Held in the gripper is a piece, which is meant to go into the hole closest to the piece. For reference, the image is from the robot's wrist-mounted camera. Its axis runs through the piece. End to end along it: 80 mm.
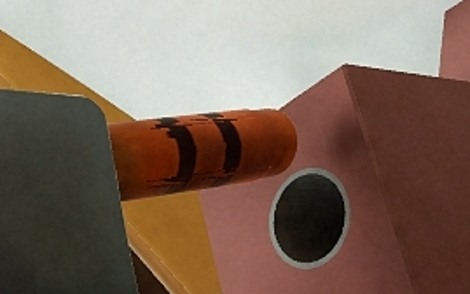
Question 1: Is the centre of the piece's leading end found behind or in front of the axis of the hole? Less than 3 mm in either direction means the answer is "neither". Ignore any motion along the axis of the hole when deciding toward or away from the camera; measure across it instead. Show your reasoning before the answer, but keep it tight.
Leading end at [271, 142], hole at [308, 218]
Gap along the axis ≈ 10.8 mm
Pushed straight in, it lands at [339, 148]
Its miss has a component of 28.6 px toward the viewer
Scale that way ≈ 5.98 px/mm
Offset = 28.6 / 5.98 = 4.8 mm
So: in front
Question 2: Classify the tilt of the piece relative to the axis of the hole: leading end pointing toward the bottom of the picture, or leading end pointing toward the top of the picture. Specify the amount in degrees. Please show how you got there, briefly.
Leading end at [271, 142]
20 mm back along its center line: [137, 160]
If it were straight, that would be at [130, 128]
The difference has a component of 30.9 px toward the bottom of the picture
At about 9.69 px/mm, that's 30.9 / 9.69 = 3.2 mm
Its rear end leans asin(3.2 / 20) = 9° that way, so its leading end points toward the top of the picture
So: 9 degrees up
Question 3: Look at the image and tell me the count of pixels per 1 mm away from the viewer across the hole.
5.9
